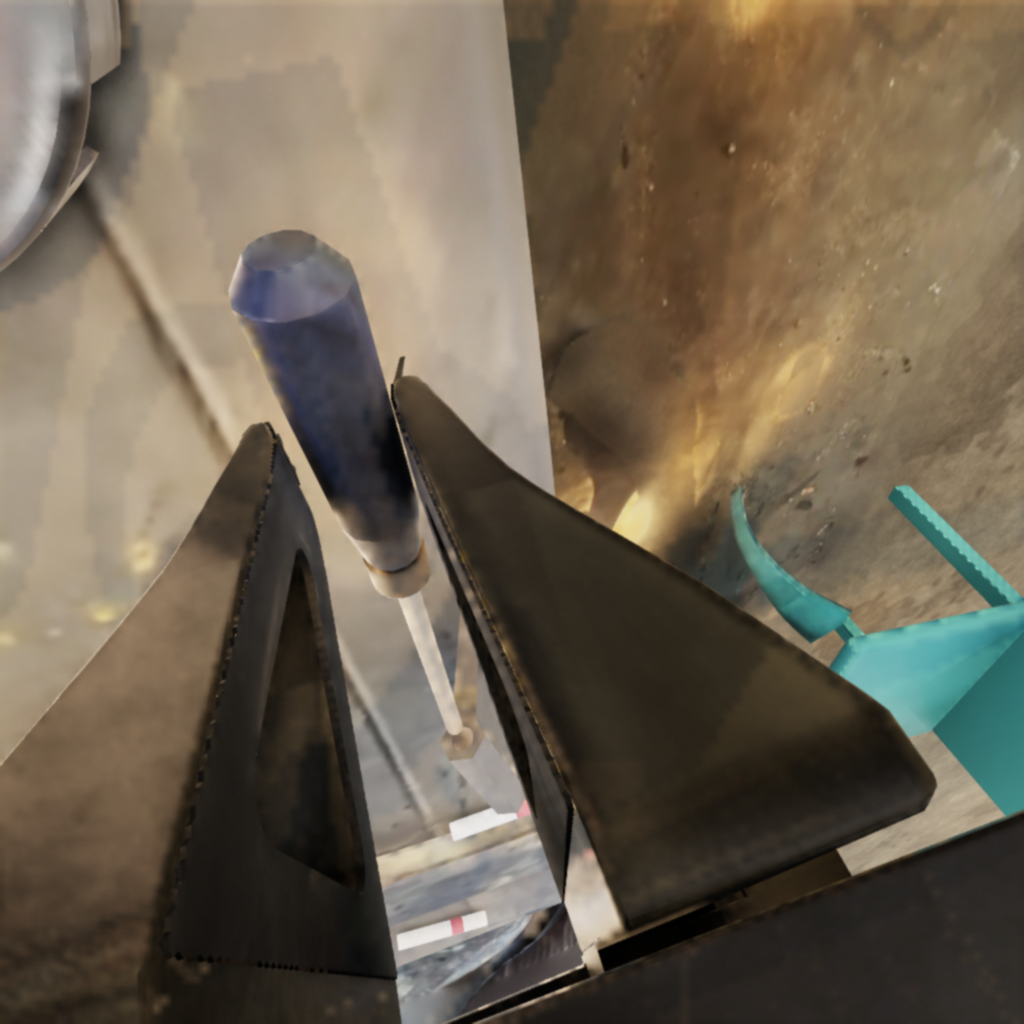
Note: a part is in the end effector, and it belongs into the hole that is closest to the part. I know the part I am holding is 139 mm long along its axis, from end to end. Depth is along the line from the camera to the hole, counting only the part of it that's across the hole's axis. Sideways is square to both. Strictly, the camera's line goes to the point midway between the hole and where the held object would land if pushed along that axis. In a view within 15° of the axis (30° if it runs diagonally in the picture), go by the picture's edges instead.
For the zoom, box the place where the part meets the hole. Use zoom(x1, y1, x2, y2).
zoom(380, 670, 480, 770)
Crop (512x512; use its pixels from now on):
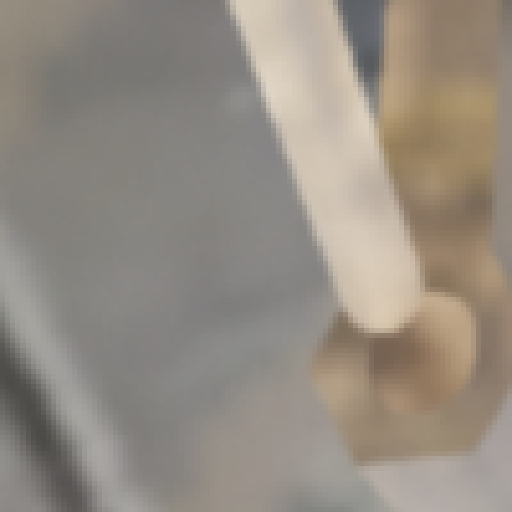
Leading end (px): (383, 295)
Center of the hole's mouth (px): (422, 352)
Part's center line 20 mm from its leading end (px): (330, 148)
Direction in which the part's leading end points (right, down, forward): [0.06, 0.62, 0.78]
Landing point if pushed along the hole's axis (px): (402, 317)

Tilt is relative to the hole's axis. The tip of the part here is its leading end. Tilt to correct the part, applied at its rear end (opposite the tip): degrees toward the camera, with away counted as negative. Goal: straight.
-12.1°

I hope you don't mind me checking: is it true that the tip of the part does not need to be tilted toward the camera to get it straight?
No

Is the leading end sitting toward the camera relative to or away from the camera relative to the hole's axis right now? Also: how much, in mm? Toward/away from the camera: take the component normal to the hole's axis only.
2.5 mm away

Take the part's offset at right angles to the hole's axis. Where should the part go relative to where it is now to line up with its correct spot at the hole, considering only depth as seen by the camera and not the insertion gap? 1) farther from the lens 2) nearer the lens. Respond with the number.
2

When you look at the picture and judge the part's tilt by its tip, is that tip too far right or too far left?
The tip is too far left.

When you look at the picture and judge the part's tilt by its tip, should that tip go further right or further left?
The tip should go further right.
